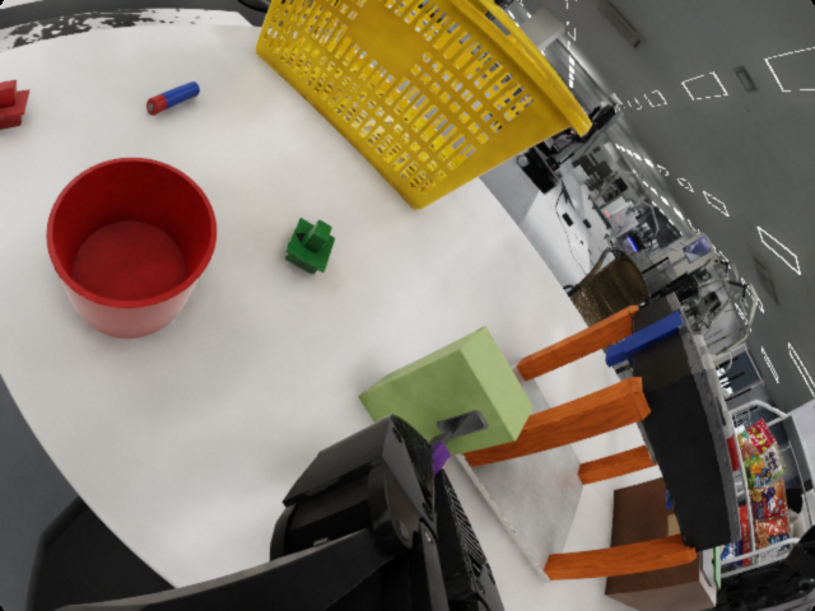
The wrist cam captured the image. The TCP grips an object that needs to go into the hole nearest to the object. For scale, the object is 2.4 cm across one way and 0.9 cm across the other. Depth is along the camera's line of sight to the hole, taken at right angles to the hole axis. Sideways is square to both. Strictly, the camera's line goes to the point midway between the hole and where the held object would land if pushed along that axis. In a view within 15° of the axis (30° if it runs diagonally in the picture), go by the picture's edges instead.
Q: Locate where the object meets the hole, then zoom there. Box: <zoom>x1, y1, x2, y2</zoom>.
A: <zoom>400, 380, 530, 510</zoom>
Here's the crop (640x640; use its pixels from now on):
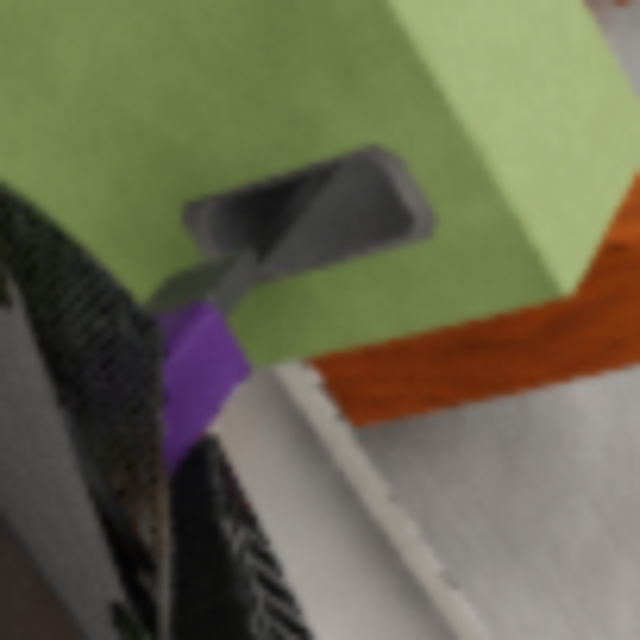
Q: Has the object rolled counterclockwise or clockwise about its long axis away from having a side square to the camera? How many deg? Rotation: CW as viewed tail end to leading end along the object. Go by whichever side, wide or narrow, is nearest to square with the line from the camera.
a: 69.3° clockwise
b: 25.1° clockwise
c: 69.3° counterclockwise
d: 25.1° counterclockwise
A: b
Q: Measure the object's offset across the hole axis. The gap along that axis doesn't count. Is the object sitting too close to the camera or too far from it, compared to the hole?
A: Too far
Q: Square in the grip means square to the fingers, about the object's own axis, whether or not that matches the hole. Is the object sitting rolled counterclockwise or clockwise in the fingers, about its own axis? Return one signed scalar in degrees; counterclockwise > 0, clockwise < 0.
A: 0.8
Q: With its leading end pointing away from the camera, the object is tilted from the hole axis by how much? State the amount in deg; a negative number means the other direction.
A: 5.1
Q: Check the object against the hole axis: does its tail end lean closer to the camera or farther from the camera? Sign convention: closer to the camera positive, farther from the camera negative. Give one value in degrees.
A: 5.1
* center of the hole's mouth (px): (304, 221)
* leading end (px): (228, 259)
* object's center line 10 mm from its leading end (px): (184, 311)
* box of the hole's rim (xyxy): [193, 153, 423, 281]
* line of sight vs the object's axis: 42.8°
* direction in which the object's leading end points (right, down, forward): [0.52, -0.24, 0.82]
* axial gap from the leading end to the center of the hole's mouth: 2 mm
